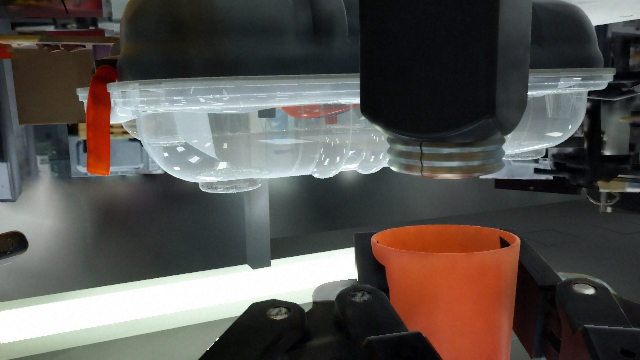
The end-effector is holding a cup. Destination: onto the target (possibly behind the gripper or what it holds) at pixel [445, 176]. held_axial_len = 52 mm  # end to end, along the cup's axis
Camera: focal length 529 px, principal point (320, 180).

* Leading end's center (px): (443, 235)
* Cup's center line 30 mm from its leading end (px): (446, 340)
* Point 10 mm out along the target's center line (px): (445, 212)
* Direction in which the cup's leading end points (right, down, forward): [-0.05, -1.00, -0.08]
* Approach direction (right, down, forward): [-0.02, -0.99, -0.17]
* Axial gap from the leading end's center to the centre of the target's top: 17.1 mm
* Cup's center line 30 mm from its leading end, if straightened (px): (441, 336)
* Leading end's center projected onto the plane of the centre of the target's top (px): (444, 175)
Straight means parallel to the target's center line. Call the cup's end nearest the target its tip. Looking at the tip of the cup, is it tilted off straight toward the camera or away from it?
Away
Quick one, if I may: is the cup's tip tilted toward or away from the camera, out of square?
Away
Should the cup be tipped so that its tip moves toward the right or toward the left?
Its tip should move toward the right.
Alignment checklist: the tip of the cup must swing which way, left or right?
right
